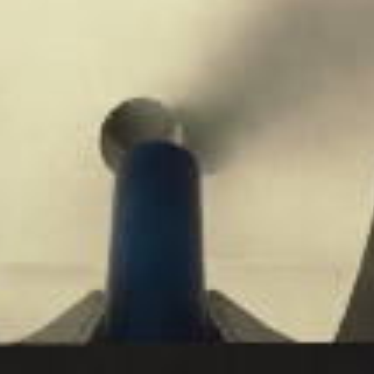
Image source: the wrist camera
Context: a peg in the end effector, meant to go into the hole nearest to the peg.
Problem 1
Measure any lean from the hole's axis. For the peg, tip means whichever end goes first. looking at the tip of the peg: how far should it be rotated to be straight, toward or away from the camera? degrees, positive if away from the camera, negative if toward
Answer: +14°
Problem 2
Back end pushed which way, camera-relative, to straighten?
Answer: Toward the camera.
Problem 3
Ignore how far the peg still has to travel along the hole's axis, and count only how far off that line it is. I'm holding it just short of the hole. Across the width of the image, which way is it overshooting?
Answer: To the right.
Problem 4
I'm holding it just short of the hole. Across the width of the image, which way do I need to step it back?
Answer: To the left.
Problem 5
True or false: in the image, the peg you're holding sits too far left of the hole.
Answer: False
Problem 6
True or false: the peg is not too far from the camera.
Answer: False
